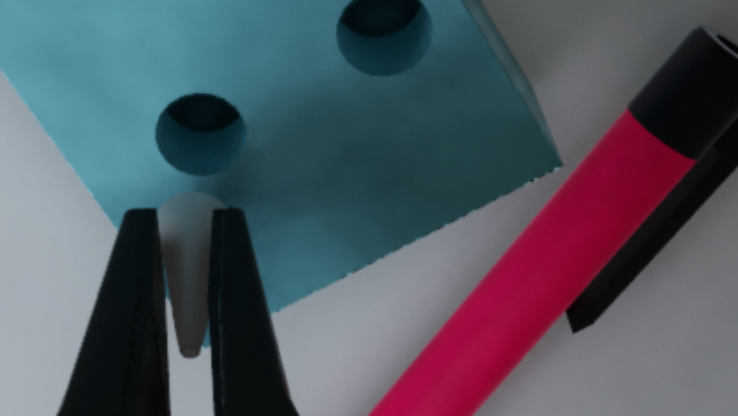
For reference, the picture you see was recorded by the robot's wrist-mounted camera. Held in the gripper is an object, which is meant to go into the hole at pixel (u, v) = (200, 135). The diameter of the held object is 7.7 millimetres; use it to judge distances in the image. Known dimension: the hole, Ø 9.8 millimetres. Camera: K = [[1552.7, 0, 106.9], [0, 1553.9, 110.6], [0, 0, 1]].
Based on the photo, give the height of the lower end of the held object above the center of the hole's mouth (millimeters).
4 mm
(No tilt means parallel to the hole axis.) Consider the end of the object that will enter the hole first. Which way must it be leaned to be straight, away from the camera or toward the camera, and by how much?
Away from the camera, 15°
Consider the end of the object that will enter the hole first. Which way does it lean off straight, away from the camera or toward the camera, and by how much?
Toward the camera, 15°
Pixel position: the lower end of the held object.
[193, 218]
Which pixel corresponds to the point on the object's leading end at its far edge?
[191, 244]
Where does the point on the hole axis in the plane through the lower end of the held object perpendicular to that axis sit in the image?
[199, 151]
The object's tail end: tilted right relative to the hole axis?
yes
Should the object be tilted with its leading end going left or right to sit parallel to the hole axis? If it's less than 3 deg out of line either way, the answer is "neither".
neither
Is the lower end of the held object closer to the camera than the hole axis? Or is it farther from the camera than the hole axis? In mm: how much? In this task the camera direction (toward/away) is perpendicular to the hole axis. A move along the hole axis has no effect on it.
farther, 8 mm
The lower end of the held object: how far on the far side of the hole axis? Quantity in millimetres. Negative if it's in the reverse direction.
8
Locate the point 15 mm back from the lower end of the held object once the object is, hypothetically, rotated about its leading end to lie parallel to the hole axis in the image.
[187, 289]
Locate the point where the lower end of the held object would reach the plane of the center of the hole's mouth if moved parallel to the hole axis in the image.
[195, 200]
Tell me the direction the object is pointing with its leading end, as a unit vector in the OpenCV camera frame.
[0.07, -0.63, 0.77]
